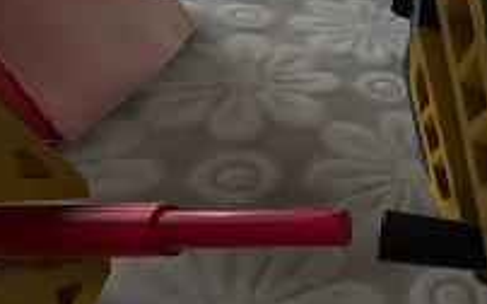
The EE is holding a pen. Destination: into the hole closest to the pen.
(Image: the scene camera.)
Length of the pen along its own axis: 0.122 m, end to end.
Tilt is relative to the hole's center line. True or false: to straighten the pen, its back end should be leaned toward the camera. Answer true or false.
true
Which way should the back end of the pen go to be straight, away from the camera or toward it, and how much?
Toward the camera, 22 degrees.
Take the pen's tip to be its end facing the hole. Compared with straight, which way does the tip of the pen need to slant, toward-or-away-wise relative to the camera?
Away from the camera
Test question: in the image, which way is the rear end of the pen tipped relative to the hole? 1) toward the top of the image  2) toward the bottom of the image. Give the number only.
2
